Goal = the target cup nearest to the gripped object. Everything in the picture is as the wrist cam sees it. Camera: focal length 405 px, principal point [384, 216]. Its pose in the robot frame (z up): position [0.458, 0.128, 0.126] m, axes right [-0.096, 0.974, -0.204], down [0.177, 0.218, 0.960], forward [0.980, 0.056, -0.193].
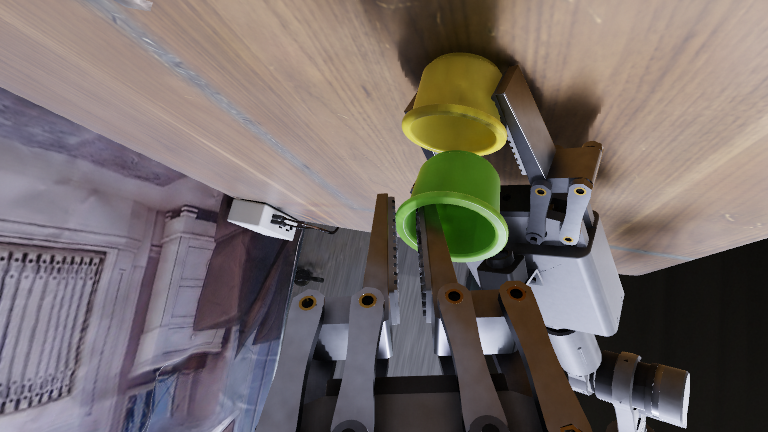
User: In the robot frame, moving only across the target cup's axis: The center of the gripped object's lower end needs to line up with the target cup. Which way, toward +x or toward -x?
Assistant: +x

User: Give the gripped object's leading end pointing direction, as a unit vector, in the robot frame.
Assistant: [0.39, 0.09, -0.92]

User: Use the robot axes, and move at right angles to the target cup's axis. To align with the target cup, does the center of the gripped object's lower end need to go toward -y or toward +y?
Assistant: -y

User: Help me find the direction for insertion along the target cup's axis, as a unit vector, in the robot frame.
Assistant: [0.00, 0.00, -1.00]

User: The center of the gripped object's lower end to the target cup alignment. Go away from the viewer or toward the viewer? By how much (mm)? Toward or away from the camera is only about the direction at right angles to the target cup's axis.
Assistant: Away, 7 mm

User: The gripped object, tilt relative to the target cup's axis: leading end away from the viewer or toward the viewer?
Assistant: Away

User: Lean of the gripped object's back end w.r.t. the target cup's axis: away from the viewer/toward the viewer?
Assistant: Toward

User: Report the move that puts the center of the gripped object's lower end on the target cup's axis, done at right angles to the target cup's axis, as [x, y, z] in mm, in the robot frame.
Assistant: [8.2, -5.5, 0.0]
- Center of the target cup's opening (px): [452, 136]
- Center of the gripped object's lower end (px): [459, 176]
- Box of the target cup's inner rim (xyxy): [410, 115, 496, 153]
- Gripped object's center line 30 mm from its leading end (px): [450, 225]
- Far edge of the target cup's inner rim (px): [449, 152]
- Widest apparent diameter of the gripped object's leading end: 74 px
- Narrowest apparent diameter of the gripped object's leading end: 50 px
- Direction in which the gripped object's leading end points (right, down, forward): [0.24, -0.79, 0.57]
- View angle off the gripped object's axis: 47.8 degrees
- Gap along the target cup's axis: 23 mm
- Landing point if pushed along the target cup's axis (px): [467, 132]
